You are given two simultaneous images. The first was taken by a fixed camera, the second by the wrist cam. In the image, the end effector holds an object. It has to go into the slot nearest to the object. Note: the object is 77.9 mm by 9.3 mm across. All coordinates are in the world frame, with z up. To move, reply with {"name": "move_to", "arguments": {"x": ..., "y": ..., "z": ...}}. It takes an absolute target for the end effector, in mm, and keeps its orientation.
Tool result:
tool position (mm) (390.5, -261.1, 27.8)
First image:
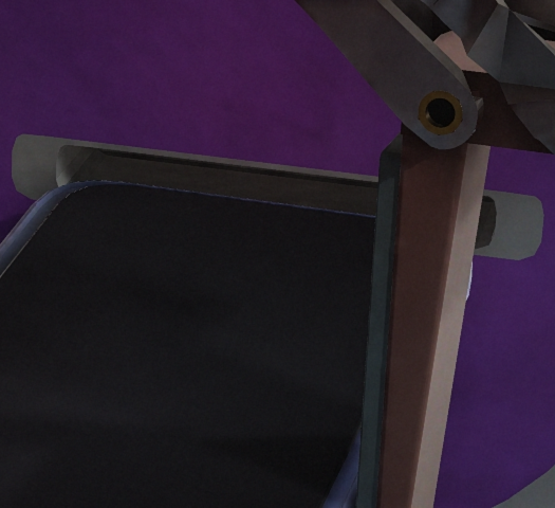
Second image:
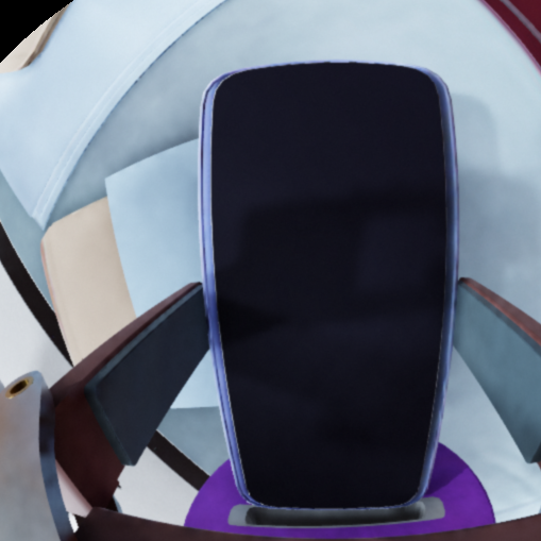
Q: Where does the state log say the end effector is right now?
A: (390.5, -261.1, 27.8)
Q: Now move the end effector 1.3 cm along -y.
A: {"name": "move_to", "arguments": {"x": 390.5, "y": -274.1, "z": 27.8}}
